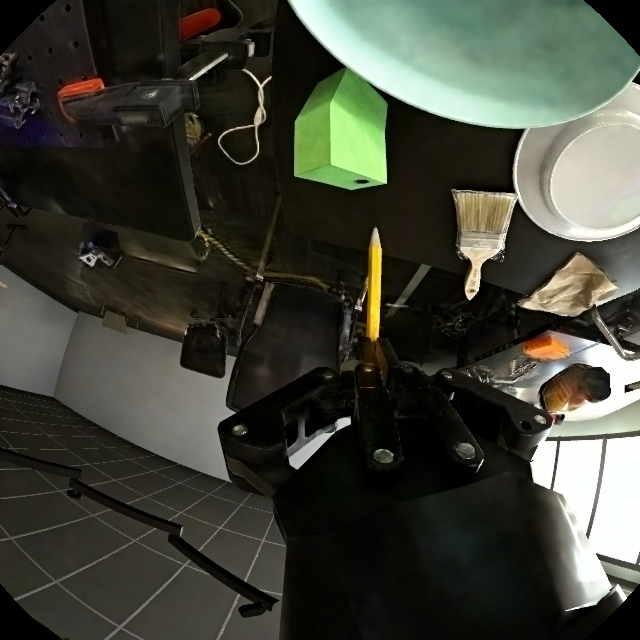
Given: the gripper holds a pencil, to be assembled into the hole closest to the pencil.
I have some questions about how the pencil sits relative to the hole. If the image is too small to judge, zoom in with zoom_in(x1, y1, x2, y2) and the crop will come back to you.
zoom_in(310, 160, 420, 270)
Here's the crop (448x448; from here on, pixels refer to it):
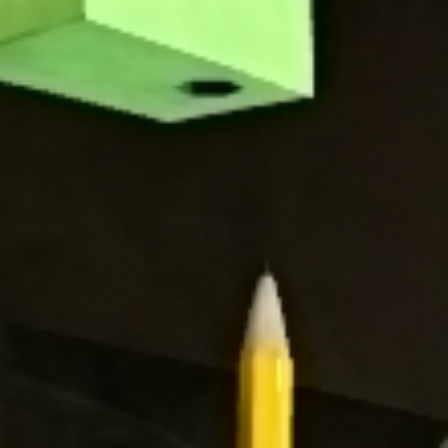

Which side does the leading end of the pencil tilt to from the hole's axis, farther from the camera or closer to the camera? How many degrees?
Farther, 5 degrees

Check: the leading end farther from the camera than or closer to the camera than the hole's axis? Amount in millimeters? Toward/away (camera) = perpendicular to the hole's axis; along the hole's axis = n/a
Unclear from this view: somewhere between 6.0 mm closer and 4.0 mm farther. A closer look or another angle would help.
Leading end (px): [266, 259]
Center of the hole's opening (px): [209, 88]
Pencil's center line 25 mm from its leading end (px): [264, 429]
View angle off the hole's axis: 75 degrees
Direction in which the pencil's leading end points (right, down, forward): [0.02, -0.99, -0.12]
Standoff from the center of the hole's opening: 26.1 mm
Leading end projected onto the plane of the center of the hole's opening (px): [263, 88]
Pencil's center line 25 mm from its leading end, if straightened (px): [265, 429]
